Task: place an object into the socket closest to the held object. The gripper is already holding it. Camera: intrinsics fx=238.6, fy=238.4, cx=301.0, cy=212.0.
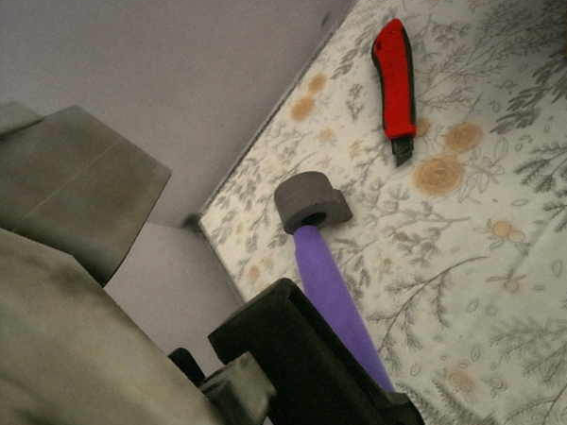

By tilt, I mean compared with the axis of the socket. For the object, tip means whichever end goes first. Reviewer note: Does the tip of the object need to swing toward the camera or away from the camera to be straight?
The tip needs to swing 20° toward the camera.
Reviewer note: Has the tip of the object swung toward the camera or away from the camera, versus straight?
The tip has swung 20° away from the camera.
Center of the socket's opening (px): (313, 220)
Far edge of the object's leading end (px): (309, 242)
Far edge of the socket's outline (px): (315, 225)
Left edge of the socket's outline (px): (300, 225)
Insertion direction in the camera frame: [-0.32, -0.82, 0.47]
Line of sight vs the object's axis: 47°
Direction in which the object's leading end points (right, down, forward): [-0.24, -0.62, 0.75]
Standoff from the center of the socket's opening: 9.1 mm
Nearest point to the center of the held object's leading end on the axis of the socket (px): (317, 228)
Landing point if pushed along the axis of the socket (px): (302, 226)
